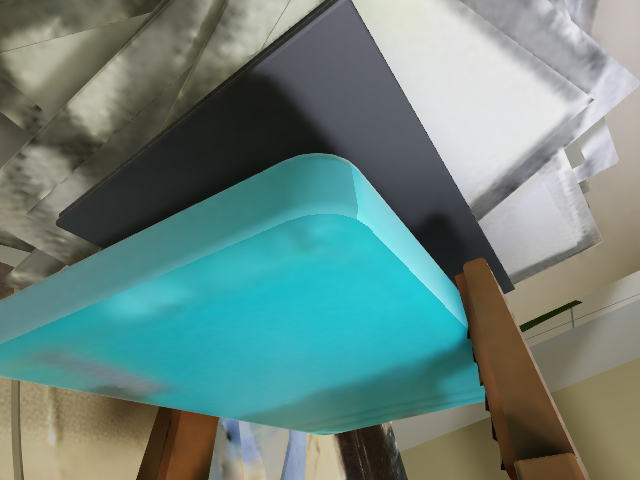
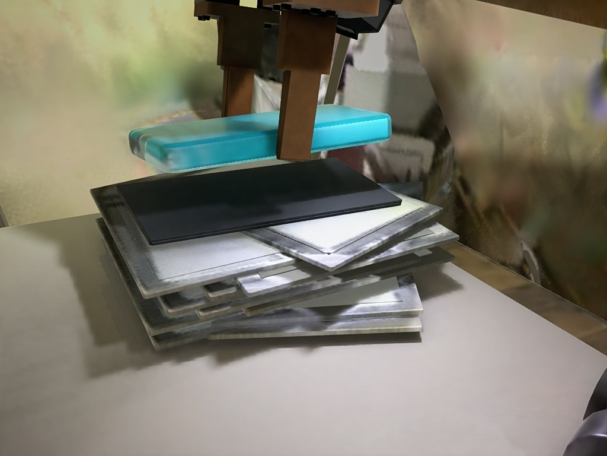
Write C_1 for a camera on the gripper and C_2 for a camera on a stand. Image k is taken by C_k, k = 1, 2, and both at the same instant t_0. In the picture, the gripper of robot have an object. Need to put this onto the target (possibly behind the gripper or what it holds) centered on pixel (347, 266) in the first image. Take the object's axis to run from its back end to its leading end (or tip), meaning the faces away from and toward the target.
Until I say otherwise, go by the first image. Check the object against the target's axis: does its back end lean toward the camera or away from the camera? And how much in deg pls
Away, 5°

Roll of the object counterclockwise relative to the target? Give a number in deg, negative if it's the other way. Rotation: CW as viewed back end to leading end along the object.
0

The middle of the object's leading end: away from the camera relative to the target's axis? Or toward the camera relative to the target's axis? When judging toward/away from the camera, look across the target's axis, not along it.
Toward

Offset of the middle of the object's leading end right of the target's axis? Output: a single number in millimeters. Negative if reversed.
-11.3

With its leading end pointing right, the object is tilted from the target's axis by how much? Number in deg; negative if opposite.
8

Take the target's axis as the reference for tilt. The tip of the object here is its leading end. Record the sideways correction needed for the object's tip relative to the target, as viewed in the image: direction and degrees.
Left, 8°

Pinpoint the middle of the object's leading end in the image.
(318, 333)

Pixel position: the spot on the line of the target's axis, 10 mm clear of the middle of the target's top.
(357, 298)

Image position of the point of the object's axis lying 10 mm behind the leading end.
(322, 377)

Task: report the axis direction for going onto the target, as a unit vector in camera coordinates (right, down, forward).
[-0.21, -0.75, 0.63]

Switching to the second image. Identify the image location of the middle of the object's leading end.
(261, 147)

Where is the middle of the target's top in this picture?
(256, 191)

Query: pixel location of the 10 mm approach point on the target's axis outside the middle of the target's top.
(256, 170)

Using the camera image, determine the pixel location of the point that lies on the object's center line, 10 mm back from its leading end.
(259, 125)

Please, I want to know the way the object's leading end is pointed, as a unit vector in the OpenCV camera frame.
[0.08, 0.96, 0.27]

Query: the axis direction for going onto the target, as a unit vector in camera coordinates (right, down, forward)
[-0.01, 0.92, 0.39]

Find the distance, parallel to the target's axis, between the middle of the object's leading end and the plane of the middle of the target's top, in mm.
17.5 mm

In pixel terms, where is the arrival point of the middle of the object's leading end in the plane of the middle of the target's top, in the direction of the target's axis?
(261, 183)

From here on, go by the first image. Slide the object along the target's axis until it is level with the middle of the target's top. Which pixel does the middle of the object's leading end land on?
(304, 273)
